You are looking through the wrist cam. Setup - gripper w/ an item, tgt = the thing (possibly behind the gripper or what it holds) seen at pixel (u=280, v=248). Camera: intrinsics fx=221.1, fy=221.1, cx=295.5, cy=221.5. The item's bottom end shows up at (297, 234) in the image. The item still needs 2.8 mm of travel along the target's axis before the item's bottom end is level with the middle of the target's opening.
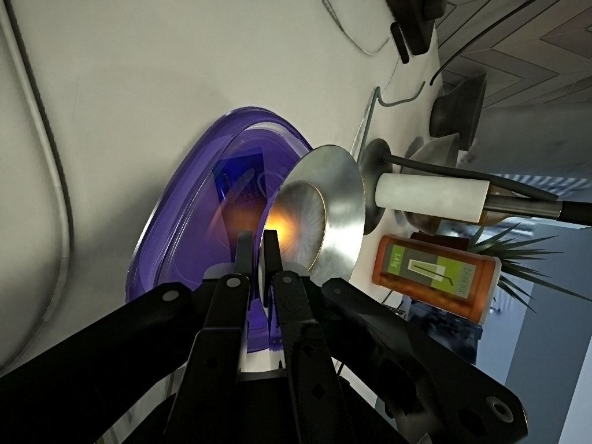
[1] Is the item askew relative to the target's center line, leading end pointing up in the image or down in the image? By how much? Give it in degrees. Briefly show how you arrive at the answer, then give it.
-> Leading end at (297, 234)
20 mm back along its center line: (317, 239)
If it were straight, that would be at (317, 240)
The difference has a component of 0.7 px up in the image
At about 1.34 px/mm, that's 0.7 / 1.34 = 0.5 mm
Its tail end leans asin(0.5 / 20) = 1° that way, so its leading end points down in the image
Answer: 1° down
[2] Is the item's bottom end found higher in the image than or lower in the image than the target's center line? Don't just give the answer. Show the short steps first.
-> Leading end at (297, 234), target at (280, 248)
Gap along the axis ≈ 2.8 mm
Pushed straight in, it lands at (294, 233)
Its miss has a component of 18.3 px up in the image
Scale that way ≈ 1.28 px/mm
Offset = 18.3 / 1.28 = 14.3 mm
Answer: Higher
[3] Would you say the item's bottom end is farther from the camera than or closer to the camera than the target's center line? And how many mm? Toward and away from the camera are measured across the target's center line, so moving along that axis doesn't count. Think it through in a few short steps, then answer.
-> Leading end at (297, 234), target at (280, 248)
Gap along the axis ≈ 2.8 mm
Pushed straight in, it lands at (294, 233)
Its miss has a component of 8.0 px farther from the camera
Scale that way ≈ 0.78 px/mm
Offset = 8.0 / 0.78 = 10.3 mm
Answer: 10.3 mm farther
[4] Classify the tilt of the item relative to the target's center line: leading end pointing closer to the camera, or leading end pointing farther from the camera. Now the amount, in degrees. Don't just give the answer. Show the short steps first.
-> Leading end at (297, 234)
20 mm back along its center line: (317, 239)
If it were straight, that would be at (317, 240)
The difference has a component of 0.0 px closer to the camera
At about 0.69 px/mm, that's 0.0 / 0.69 = 0.0 mm
Its tail end leans asin(0.0 / 20) = 0° that way
Answer: 0°
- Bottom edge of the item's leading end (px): (279, 288)
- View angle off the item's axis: 54°
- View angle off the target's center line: 51°
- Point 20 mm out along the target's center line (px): (301, 255)
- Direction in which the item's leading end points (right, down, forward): [-0.78, -0.18, 0.60]
